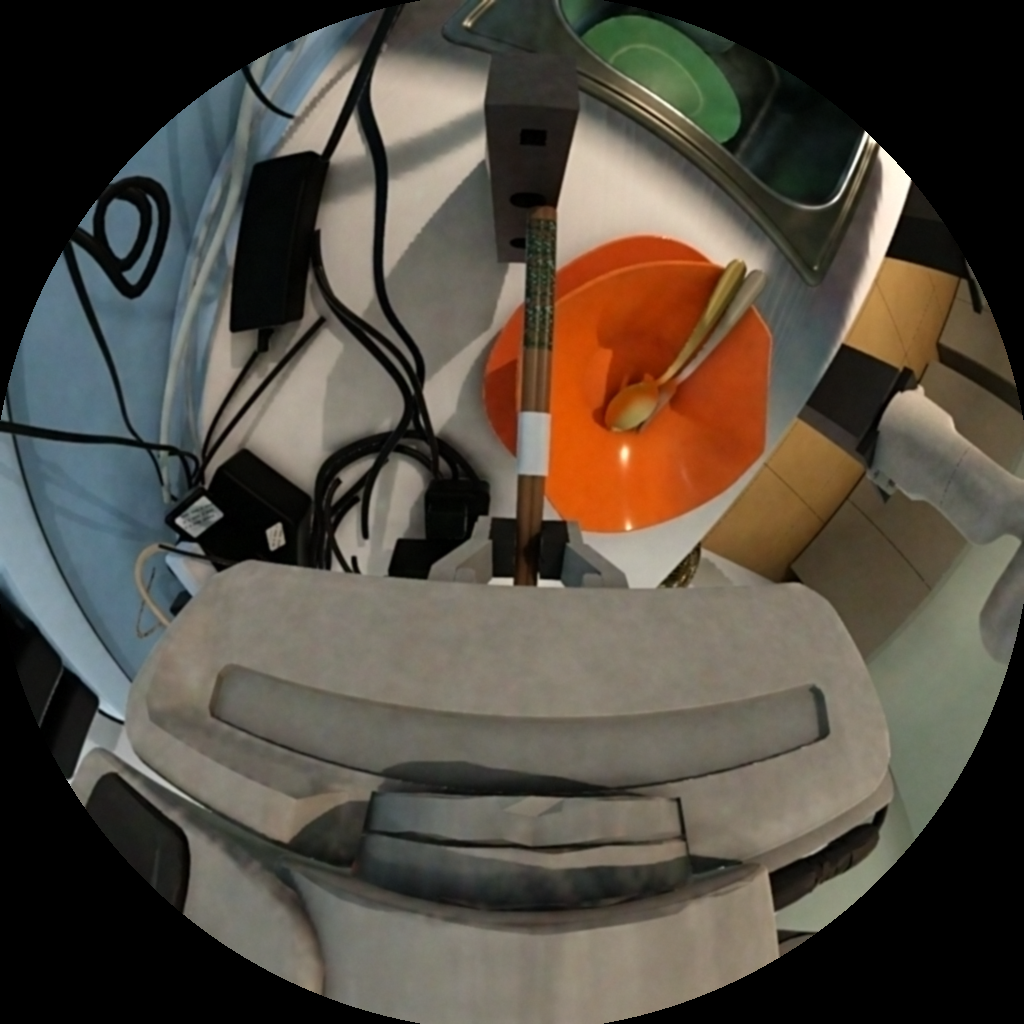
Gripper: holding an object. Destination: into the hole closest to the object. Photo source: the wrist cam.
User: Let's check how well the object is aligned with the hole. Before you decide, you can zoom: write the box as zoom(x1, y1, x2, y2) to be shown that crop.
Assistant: zoom(460, 160, 600, 300)
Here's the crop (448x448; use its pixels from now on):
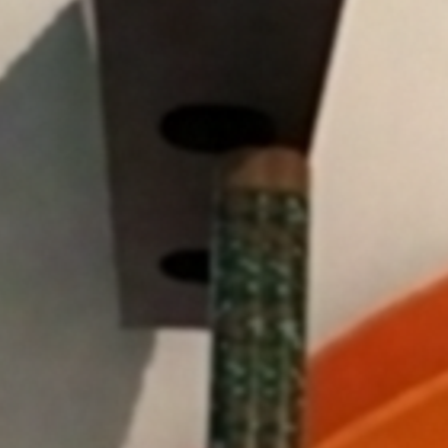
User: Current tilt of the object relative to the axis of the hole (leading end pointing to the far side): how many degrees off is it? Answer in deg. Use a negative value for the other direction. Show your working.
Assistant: If it were straight, the object would be seen about 55° from end-on
It's seen about 48° from end-on
Its tail end leans 55 - 48 = 7° to the near side, so its leading end points to the far side
=> 7
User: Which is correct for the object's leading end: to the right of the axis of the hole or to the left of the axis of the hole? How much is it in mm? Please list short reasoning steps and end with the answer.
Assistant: Leading end at x=264, y=165, hole at x=217, y=130
Gap along the axis ≈ 5.4 mm
Pushed straight in, it lands at x=264, y=138
Its miss has a component of 46.9 px right
Scale that way ≈ 7.07 px/mm
Offset = 46.9 / 7.07 = 6.6 mm
=> right, 6.6 mm
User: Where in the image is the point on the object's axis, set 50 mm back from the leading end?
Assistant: x=254, y=445
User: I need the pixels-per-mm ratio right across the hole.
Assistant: 7.1
